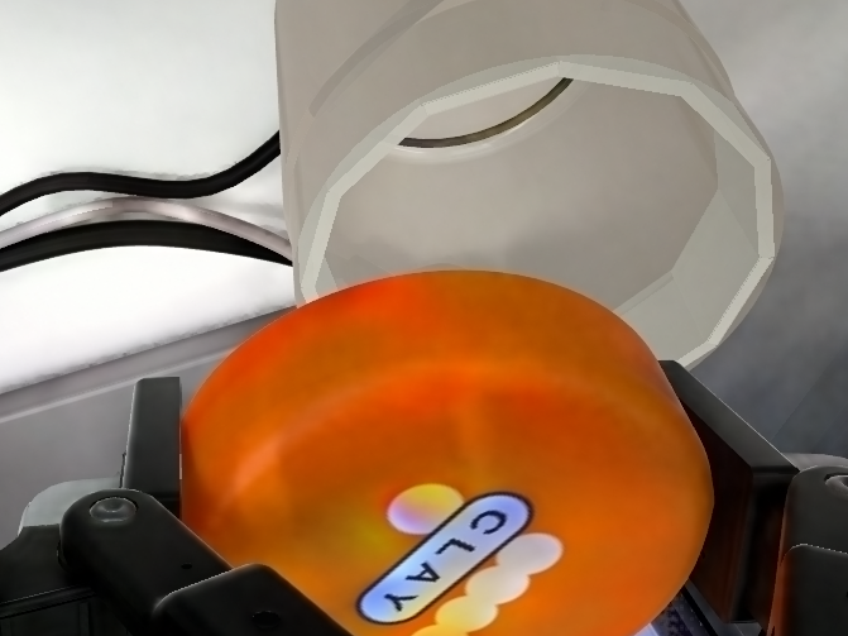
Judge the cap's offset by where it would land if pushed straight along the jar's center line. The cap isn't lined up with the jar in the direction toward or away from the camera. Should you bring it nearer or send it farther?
Nearer
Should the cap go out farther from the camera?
No
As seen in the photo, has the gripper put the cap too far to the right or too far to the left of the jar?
It has put it too far to the left.
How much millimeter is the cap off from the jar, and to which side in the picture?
22 mm to the left
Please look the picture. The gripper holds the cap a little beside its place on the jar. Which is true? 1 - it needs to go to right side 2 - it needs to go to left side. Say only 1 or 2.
1
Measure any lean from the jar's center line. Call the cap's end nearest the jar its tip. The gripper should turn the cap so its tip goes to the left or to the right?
So the tip goes to the right.
